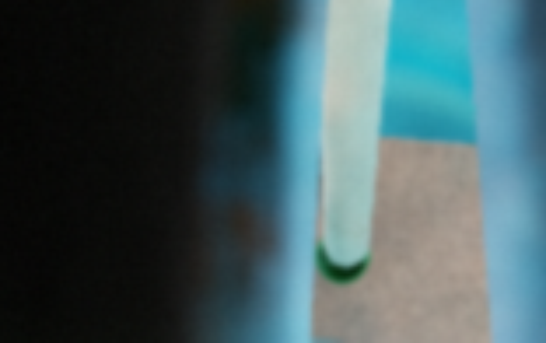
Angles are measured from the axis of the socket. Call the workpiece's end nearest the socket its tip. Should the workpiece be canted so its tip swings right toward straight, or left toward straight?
Right
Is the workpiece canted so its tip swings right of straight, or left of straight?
Left
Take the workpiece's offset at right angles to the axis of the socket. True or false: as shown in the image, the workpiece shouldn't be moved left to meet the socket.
False
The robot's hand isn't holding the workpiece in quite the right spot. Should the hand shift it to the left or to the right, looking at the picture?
It should shift it to the left.
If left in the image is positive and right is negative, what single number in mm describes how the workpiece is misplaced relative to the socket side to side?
-3 mm
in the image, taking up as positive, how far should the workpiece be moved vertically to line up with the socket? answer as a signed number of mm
+4 mm
